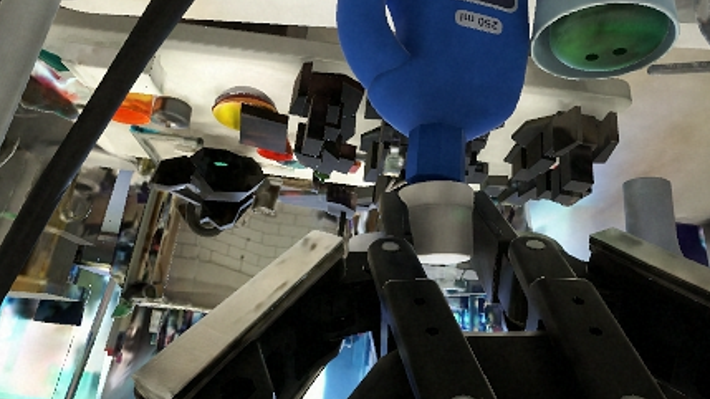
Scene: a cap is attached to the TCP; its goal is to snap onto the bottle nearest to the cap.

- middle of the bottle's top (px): (434, 183)
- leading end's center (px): (434, 192)
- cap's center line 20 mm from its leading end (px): (438, 250)
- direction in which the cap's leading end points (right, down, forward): [0.01, -0.94, 0.35]
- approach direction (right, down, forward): [0.13, -0.93, 0.34]
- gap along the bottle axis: 3 mm
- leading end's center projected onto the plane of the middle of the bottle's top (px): (435, 183)
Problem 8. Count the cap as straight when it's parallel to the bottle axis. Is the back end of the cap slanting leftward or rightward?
It slants rightward.
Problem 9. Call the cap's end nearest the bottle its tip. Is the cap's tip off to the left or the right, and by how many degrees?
The left, 6.9°
